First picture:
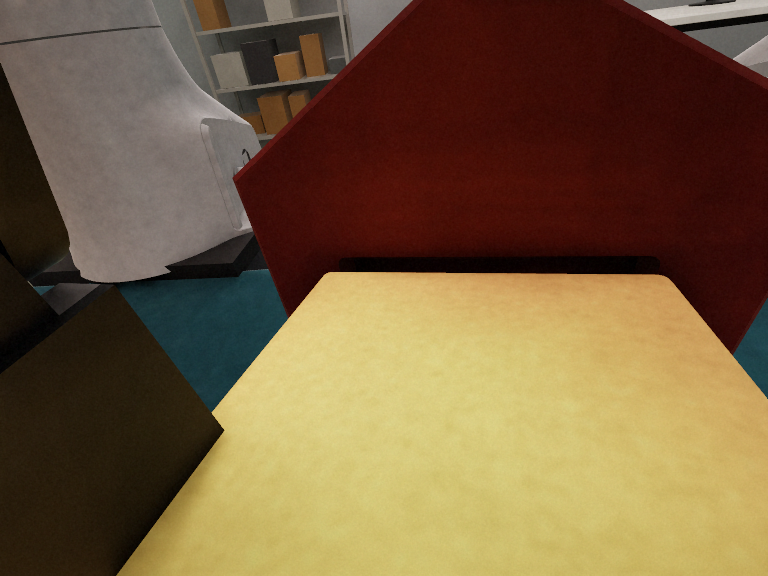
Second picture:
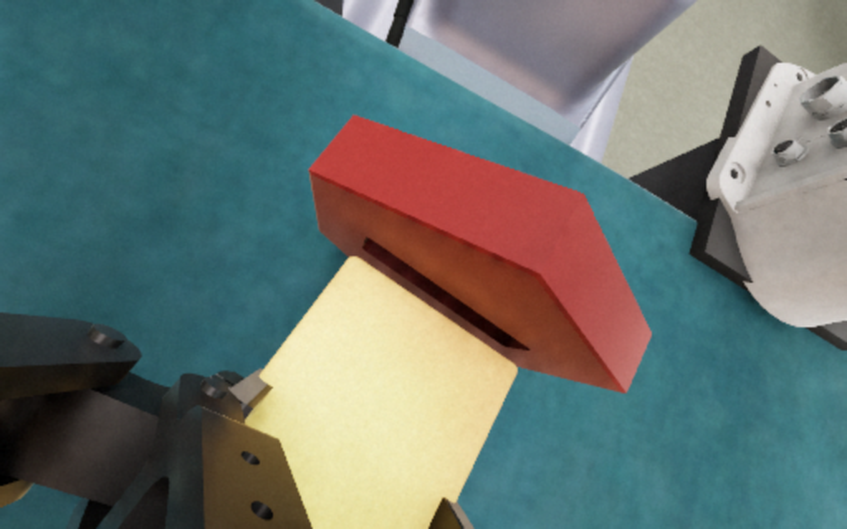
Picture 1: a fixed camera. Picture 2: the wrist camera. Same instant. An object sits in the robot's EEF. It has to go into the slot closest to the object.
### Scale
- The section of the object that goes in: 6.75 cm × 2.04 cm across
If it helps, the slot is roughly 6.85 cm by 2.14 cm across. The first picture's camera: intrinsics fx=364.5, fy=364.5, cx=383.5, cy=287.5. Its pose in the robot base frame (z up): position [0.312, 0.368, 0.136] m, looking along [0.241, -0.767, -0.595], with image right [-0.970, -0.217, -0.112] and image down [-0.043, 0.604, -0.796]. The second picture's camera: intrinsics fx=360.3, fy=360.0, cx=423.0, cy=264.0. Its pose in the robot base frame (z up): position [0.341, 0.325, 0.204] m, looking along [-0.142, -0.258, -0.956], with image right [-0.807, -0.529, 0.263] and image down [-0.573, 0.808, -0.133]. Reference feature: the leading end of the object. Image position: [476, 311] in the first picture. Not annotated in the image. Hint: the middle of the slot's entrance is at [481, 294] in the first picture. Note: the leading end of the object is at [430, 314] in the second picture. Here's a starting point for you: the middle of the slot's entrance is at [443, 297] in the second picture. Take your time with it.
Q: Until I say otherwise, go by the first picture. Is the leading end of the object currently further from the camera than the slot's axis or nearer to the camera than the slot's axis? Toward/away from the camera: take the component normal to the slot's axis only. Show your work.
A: The first picture: leading end at [476, 311], slot at [481, 294]
The second picture: leading end at [430, 314], slot at [443, 297]
Let g be the gap along the axis, d the offset away from the first picture's camera, and s the offset to the right in the first picture
s ≈ -1.0 mm
In the first picture it looks 3.6 mm out along the axis: 0.62 g + 0.79 d + 0.01 s = 3.6
In the second picture it looks 7.6 mm out along the axis: 0.98 g + 0.21 d + 0.05 s = 7.6
Solving: g = 8.2 mm, d = -1.9 mm
So: nearer

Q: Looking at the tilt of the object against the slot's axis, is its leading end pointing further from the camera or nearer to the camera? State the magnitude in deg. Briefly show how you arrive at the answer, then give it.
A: Leading end at [476, 311]
30 mm back along its center line: [471, 422]
If it were straight, that would be at [471, 438]
The difference has a component of 14.1 px nearer to the camera
At about 3.74 px/mm, that's 14.1 / 3.74 = 3.8 mm
Its back end leans asin(3.8 / 30) = 7° that way, so its leading end points further from the camera
So: further, 7 degrees

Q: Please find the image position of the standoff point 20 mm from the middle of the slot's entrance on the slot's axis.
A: [480, 358]

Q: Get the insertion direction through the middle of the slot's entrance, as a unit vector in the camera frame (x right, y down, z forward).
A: [0.22, -0.60, 0.77]

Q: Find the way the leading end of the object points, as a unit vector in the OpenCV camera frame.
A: [0.23, -0.50, 0.83]

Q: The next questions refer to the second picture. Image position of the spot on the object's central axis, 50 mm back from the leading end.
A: [347, 455]

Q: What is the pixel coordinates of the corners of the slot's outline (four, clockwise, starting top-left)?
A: [366, 235], [533, 351], [504, 346], [361, 248]

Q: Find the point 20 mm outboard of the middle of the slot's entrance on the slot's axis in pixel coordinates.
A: [413, 345]

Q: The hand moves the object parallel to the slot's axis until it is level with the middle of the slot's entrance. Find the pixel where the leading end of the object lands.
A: [442, 295]

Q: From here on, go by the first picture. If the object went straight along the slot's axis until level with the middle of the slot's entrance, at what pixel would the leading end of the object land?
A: [476, 288]
